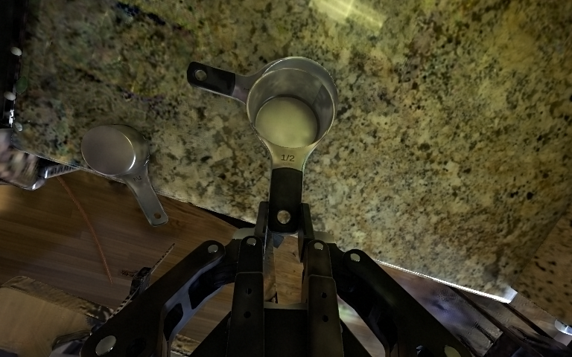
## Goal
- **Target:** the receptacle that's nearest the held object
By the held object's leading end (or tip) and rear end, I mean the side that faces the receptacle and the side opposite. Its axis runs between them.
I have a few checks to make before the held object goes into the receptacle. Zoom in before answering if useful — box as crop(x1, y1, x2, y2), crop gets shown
crop(190, 10, 410, 230)
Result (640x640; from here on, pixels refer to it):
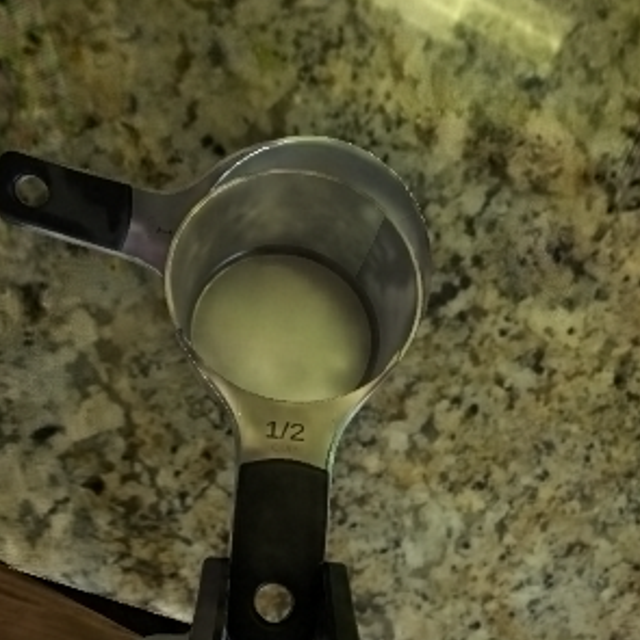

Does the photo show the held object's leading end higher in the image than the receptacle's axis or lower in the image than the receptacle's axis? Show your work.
Leading end at (283, 336), receptacle at (309, 274)
Gap along the axis ≈ 13.6 mm
Pushed straight in, it lands at (278, 336)
Its miss has a component of 61.2 px down in the image
Scale that way ≈ 2.99 px/mm
Offset = 61.2 / 2.99 = 20.5 mm
So: lower

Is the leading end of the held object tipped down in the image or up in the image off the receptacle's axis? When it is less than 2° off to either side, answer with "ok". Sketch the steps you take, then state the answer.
Leading end at (283, 336)
30 mm back along its center line: (294, 291)
If it were straight, that would be at (294, 338)
The difference has a component of 47.1 px up in the image
At about 3.65 px/mm, that's 47.1 / 3.65 = 12.9 mm
Its rear end leans asin(12.9 / 30) = 25° that way, so its leading end points down in the image
So: down
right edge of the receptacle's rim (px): (428, 275)
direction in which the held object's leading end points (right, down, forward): [-0.10, 0.19, 0.98]
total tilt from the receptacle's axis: 25°
